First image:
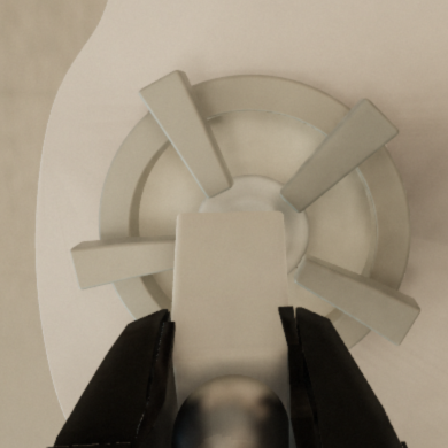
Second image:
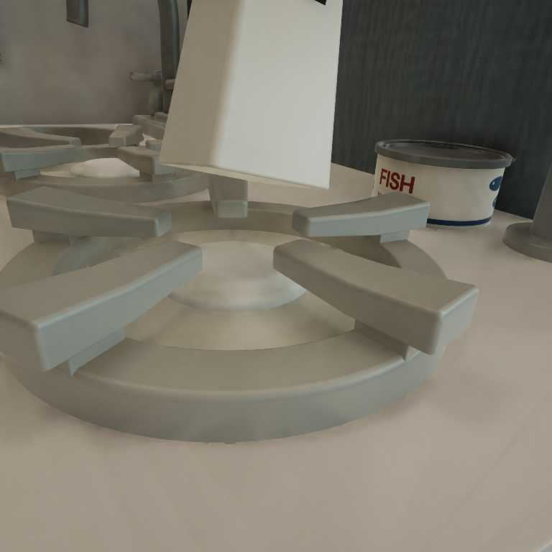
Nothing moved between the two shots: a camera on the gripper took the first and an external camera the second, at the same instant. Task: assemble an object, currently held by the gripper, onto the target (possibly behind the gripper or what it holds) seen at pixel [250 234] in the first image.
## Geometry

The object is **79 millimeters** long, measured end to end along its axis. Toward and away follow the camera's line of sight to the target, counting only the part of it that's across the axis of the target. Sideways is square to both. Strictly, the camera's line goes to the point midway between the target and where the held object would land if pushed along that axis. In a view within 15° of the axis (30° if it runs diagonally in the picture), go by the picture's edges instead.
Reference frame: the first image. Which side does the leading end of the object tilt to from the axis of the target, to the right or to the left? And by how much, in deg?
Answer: left, 13 degrees
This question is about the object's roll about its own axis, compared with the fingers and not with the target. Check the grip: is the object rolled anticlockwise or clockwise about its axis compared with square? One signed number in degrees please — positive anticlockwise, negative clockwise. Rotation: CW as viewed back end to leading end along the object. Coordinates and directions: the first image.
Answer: -1
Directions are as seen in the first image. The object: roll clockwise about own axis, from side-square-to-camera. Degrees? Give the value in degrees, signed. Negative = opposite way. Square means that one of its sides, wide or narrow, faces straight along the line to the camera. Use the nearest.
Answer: -1
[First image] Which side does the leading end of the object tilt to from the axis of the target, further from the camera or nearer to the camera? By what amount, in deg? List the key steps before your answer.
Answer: Leading end at (231, 256)
50 mm back along its center line: (231, 369)
If it were straight, that would be at (200, 328)
The difference has a component of 31.6 px further from the camera
At about 3.68 px/mm, that's 31.6 / 3.68 = 8.6 mm
Its back end leans asin(8.6 / 50) = 10° that way, so its leading end points nearer to the camera
So: nearer, 10 degrees
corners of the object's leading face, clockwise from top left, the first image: (176, 212), (283, 210), (280, 295), (182, 298)
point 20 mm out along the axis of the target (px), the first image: (245, 251)
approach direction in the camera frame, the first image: [0.08, -0.16, 0.98]
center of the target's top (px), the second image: (234, 258)
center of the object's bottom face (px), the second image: (241, 176)
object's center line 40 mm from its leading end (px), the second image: (263, 22)
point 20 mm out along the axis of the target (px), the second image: (234, 195)
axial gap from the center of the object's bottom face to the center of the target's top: 26.3 mm
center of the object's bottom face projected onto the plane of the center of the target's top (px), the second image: (240, 262)
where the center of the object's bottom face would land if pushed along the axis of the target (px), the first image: (240, 233)
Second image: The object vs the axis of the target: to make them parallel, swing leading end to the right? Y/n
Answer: yes
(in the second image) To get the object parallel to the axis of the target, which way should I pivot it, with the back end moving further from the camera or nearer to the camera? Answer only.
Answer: nearer
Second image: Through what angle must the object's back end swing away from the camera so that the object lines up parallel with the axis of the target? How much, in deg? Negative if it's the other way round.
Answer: -14
